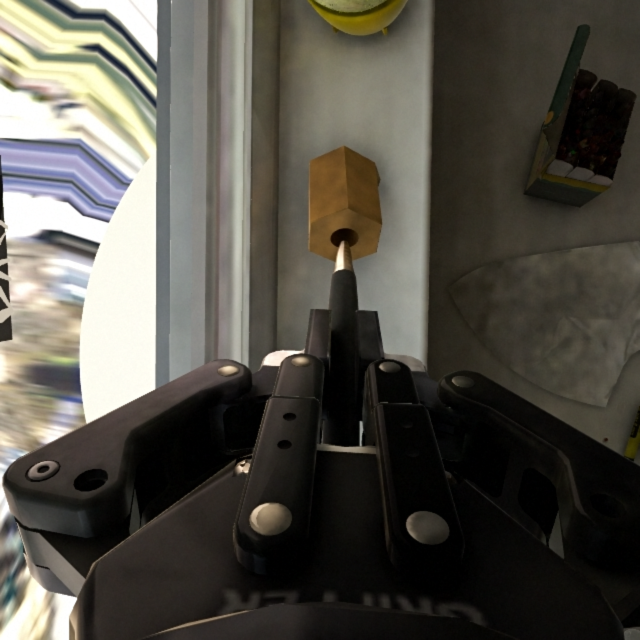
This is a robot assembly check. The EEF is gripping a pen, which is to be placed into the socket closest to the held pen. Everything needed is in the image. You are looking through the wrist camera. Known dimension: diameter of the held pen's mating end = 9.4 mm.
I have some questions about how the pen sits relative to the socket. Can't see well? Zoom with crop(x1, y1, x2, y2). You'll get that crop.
crop(300, 200, 410, 310)
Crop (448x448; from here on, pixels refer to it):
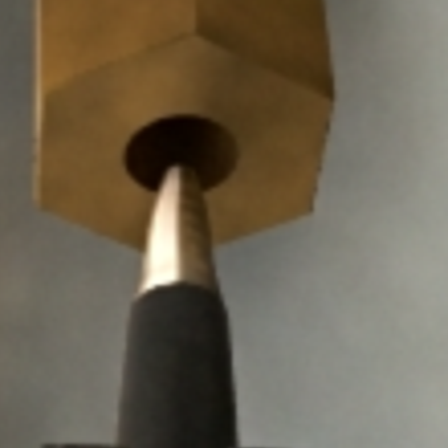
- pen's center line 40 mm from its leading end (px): [176, 434]
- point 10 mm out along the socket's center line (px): [185, 226]
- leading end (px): [180, 177]
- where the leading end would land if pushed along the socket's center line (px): [179, 167]
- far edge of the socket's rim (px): [183, 195]
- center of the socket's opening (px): [181, 156]
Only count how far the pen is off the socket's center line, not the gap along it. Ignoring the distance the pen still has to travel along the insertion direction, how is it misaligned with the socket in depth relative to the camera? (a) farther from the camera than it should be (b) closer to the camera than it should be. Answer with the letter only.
a
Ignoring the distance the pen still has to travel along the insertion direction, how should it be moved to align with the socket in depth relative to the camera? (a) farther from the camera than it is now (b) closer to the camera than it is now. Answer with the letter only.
b
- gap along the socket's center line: 0.14 cm
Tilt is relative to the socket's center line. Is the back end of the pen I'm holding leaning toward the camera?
Yes.
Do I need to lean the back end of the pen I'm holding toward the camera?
No.
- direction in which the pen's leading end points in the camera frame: [0.04, -0.71, 0.70]
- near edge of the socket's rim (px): [179, 115]
